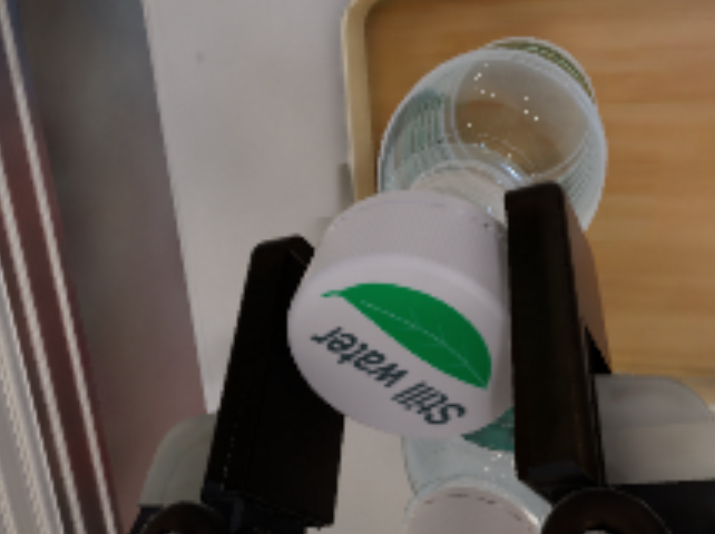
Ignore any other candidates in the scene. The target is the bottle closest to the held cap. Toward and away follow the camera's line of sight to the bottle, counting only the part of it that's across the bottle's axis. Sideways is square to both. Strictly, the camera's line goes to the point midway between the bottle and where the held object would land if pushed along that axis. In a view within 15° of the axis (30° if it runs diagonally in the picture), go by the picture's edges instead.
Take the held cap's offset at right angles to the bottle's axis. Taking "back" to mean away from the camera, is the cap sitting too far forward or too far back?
too far forward

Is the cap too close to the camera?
Yes.

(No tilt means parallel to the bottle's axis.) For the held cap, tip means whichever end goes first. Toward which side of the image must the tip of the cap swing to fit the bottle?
Right

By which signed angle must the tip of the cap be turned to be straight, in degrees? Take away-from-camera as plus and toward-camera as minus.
+12°

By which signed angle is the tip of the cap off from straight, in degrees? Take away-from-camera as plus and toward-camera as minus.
-12°

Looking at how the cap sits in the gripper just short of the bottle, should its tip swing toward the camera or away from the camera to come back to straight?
Its tip should swing 12° away from the camera.
